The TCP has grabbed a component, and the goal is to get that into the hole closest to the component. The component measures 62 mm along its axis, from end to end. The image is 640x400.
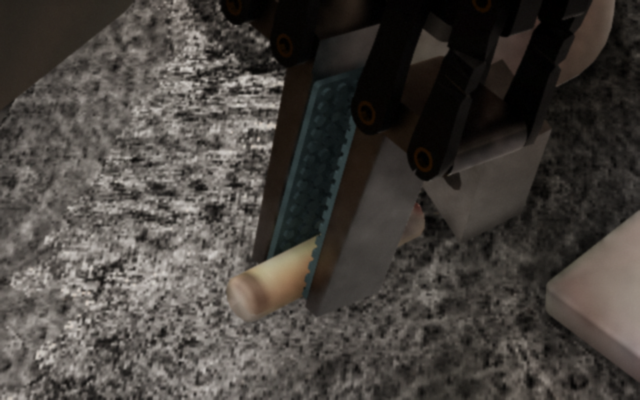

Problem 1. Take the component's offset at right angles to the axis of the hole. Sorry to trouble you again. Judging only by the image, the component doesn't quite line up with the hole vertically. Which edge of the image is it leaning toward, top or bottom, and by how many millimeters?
Bottom, 7 mm

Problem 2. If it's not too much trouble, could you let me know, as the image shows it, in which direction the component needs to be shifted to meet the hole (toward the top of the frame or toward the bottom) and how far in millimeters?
Toward the top of the frame, 7 mm

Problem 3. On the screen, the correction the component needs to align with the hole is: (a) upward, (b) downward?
(a) upward

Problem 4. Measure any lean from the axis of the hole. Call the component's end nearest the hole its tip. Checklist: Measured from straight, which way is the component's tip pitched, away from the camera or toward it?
The tip is pitched 16° away from the camera.

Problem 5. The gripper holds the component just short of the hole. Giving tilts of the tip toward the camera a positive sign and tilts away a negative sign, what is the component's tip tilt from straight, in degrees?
-16°

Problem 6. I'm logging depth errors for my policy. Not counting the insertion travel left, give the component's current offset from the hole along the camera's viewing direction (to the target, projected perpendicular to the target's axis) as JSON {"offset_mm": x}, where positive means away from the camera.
{"offset_mm": -4}
